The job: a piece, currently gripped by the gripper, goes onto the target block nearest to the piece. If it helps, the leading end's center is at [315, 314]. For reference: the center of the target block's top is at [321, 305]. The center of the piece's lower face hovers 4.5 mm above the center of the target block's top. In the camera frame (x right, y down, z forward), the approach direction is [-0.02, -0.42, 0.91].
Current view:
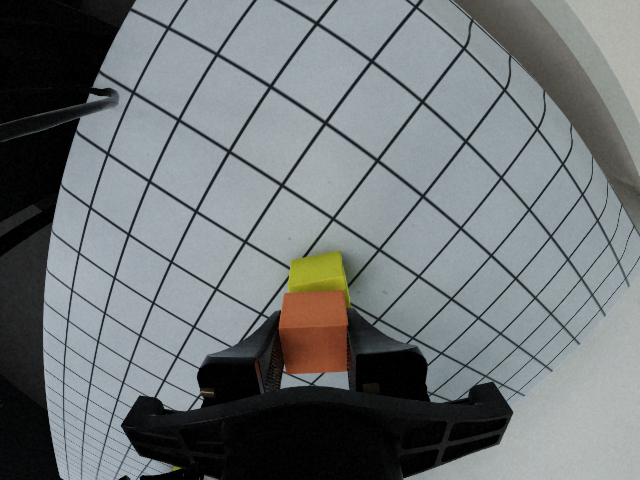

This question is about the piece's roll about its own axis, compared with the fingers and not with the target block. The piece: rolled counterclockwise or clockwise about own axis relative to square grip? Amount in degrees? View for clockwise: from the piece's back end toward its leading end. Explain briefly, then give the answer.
Across its leading end, its midline runs from [286, 315] to [344, 312]
Square in the fingers, that would run from [286, 315] to [344, 312]
So it's rolled about 0°
Final answer: 0°
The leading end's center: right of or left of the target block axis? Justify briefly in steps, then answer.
Leading end at [315, 314], target block at [321, 305]
Gap along the axis ≈ 4.5 mm
Pushed straight on, it lands at [315, 309]
Its miss has a component of 6.4 px left
Scale that way ≈ 1.65 px/mm
Offset = 6.4 / 1.65 = 3.9 mm
Final answer: Left
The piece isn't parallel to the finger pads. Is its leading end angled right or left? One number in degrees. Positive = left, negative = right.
0
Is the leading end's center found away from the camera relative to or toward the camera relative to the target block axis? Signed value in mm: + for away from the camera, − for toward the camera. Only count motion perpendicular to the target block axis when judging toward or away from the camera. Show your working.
Leading end at [315, 314], target block at [321, 305]
Gap along the axis ≈ 4.5 mm
Pushed straight on, it lands at [315, 309]
Its miss has a component of 4.6 px away from the camera
Scale that way ≈ 1.31 px/mm
Offset = 4.6 / 1.31 = 3.5 mm
Final answer: 3.5
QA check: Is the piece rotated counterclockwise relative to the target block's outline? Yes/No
No
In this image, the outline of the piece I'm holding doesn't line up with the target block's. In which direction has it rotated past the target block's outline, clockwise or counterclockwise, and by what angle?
Clockwise, 9°.
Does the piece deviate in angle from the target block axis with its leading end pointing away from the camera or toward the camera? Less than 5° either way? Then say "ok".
ok
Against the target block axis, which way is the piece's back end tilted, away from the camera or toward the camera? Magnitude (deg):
Toward, 2°
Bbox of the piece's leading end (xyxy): [283, 289, 344, 336]
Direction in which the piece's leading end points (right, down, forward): [-0.01, -0.39, 0.92]
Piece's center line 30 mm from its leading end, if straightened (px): [315, 349]
